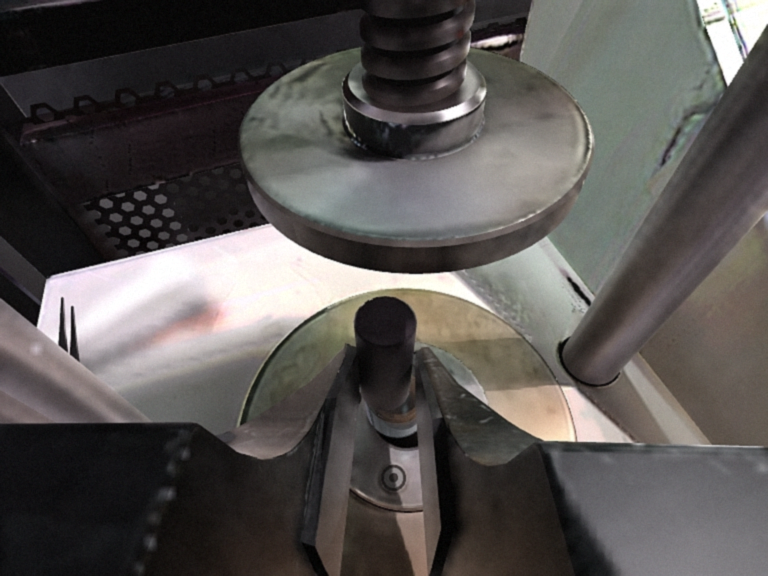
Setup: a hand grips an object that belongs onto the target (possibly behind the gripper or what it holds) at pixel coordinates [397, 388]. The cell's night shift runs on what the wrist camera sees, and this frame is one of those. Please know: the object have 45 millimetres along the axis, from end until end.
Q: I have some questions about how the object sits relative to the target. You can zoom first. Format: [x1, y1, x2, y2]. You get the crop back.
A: [350, 280, 510, 440]
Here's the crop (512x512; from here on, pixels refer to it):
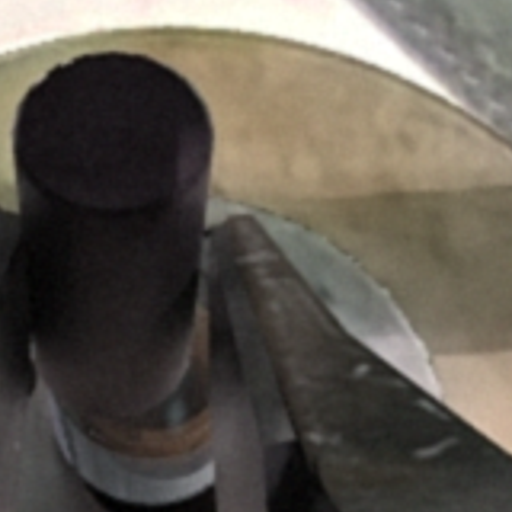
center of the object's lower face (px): [112, 345]
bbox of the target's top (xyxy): [46, 253, 257, 451]
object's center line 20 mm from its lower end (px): [112, 261]
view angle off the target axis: 24°
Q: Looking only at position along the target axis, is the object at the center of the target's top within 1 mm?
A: yes
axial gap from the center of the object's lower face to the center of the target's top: 1 mm
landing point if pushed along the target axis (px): [112, 347]
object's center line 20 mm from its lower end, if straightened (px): [108, 262]
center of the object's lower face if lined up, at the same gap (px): [151, 345]
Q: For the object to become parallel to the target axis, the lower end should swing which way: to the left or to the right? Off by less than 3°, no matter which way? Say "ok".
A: ok
